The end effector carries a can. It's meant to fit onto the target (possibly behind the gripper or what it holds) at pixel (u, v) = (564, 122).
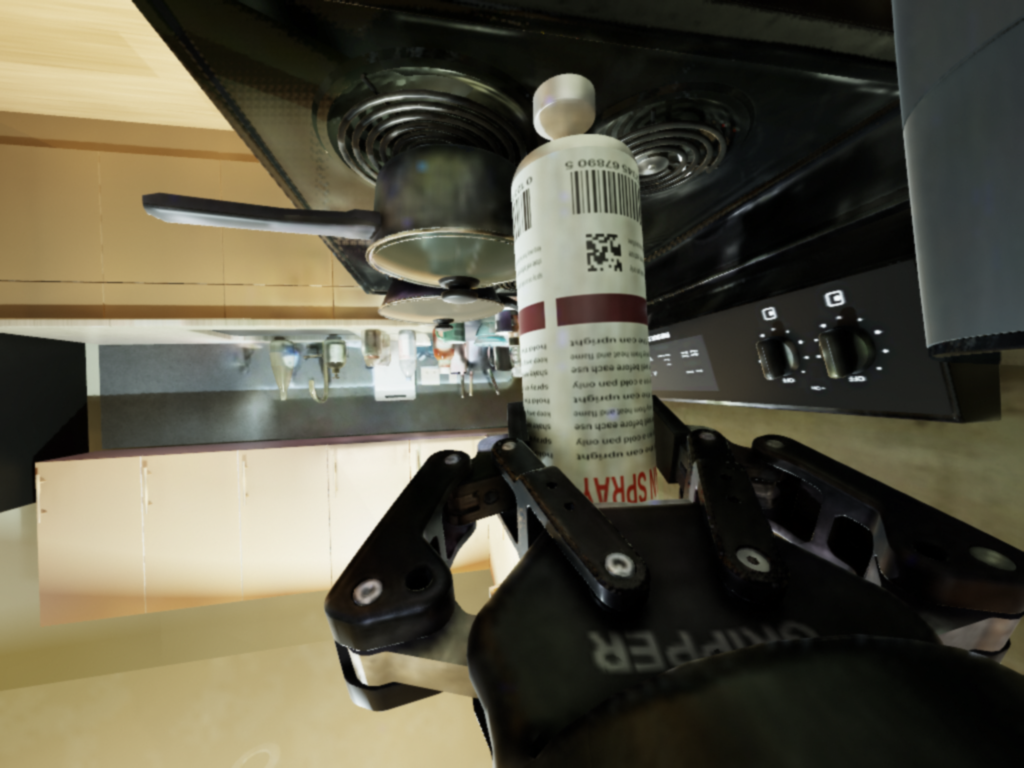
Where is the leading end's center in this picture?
[572, 173]

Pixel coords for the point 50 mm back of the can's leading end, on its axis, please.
[579, 289]

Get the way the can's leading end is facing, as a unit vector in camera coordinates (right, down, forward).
[-0.06, -1.00, 0.01]

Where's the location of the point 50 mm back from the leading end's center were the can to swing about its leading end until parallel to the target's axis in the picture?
[576, 289]

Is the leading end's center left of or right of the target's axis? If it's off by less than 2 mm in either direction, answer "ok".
right

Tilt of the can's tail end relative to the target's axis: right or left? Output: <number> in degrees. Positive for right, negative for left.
+1

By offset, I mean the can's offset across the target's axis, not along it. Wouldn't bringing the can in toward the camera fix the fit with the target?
Yes

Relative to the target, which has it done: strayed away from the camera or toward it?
away

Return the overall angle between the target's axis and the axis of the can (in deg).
1 deg
